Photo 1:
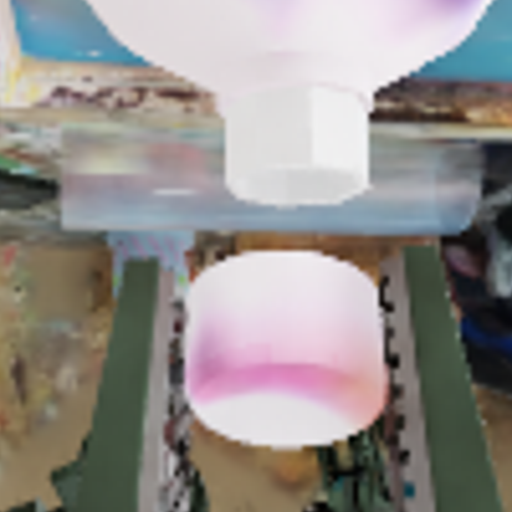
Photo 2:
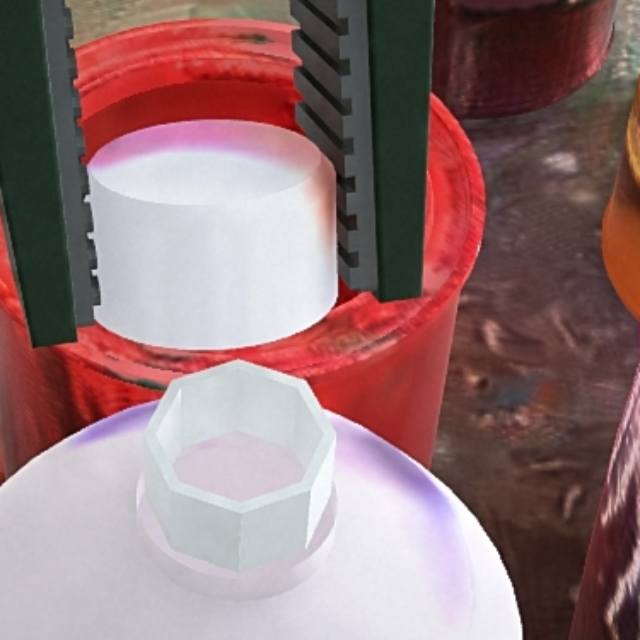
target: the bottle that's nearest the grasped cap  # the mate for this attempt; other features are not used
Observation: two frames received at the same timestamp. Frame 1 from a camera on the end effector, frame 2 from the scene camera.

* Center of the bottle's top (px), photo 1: (297, 185)
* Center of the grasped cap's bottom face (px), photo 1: (283, 304)
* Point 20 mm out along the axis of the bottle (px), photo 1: (300, 316)
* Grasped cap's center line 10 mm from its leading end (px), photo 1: (285, 367)
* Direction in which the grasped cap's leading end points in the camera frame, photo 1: [0.00, -0.73, 0.69]
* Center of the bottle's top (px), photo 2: (239, 433)
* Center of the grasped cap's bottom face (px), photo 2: (212, 293)
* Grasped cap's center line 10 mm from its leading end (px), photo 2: (207, 210)
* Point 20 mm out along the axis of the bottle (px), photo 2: (243, 321)
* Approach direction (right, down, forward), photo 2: [-0.04, 0.66, 0.75]
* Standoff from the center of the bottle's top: 19.3 mm
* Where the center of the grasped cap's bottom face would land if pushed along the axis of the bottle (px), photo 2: (210, 401)
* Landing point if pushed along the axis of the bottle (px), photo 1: (281, 175)

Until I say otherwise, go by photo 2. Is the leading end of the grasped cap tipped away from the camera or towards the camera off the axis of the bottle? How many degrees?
21° towards

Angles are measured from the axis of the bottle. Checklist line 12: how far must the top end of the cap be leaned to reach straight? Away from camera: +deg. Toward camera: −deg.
-21°

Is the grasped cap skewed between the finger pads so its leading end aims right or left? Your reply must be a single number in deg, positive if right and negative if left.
0

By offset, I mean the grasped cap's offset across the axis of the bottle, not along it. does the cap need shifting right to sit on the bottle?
yes

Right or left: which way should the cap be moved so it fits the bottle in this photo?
right

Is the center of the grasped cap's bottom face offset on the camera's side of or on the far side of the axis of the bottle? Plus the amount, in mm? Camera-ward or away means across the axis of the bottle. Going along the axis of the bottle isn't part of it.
4.7 mm to the far side

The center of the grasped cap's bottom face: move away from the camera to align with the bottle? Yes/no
No

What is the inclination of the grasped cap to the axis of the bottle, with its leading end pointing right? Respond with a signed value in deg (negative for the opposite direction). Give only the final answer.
4

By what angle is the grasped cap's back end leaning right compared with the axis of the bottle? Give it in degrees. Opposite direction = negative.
-4

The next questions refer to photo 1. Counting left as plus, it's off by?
2.4 mm

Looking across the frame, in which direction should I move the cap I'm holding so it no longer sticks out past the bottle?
To the right.
